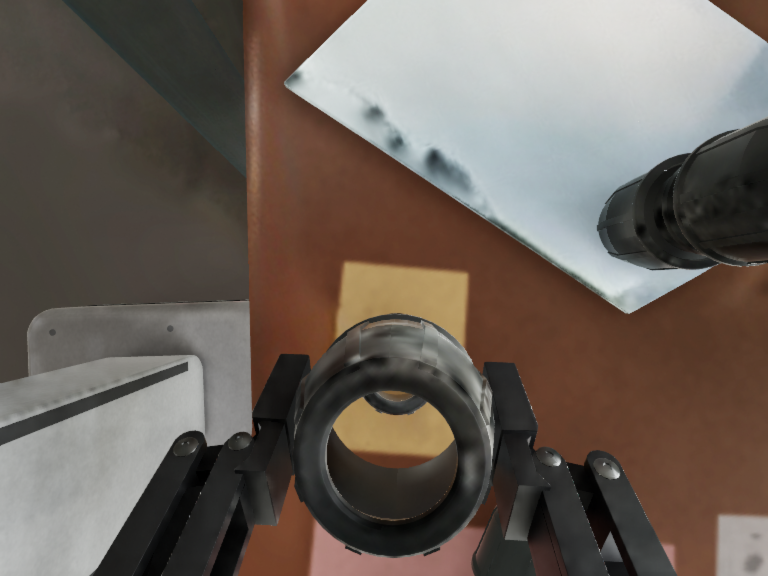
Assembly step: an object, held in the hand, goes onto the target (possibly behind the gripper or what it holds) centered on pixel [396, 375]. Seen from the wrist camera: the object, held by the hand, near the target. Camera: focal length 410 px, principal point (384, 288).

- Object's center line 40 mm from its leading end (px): (391, 447)
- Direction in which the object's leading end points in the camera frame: [0.05, 0.03, 1.00]

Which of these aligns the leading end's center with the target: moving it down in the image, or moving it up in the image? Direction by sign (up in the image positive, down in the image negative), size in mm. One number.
-6

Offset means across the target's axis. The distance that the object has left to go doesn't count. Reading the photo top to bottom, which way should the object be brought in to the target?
Toward the bottom

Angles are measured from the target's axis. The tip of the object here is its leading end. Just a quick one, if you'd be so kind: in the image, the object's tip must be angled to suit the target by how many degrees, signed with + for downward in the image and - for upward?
-2°

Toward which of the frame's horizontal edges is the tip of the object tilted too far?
Toward the bottom edge
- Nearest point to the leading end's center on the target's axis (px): (396, 417)
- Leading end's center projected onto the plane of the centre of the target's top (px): (396, 361)

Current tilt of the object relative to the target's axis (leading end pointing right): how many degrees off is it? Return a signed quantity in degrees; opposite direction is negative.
1
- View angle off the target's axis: 12 deg
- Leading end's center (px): (396, 396)
